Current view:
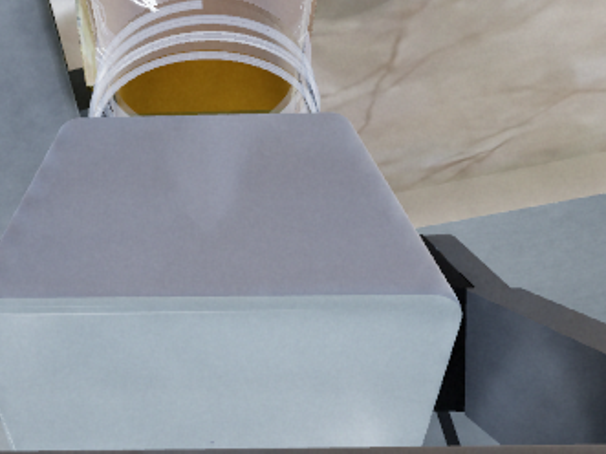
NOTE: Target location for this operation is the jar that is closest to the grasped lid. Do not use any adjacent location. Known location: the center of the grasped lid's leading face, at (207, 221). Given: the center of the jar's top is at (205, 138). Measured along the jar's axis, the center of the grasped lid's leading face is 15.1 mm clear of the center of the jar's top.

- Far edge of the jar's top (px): (208, 201)
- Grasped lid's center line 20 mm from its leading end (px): (209, 325)
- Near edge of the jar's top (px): (202, 53)
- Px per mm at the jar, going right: 4.7
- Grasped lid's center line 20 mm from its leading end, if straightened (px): (211, 340)
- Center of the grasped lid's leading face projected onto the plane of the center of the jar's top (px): (204, 156)

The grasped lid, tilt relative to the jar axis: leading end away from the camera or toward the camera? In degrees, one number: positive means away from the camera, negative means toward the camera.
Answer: 13

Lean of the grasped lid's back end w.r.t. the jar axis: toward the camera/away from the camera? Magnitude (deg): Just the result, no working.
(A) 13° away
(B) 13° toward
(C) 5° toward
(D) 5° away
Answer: B

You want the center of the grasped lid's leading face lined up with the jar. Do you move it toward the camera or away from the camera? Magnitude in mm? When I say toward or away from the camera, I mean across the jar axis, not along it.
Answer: 6.3 mm toward

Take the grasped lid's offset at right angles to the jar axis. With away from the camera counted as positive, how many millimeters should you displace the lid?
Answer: -6.3 mm

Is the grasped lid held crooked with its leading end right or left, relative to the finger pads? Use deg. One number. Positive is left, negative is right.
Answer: -1
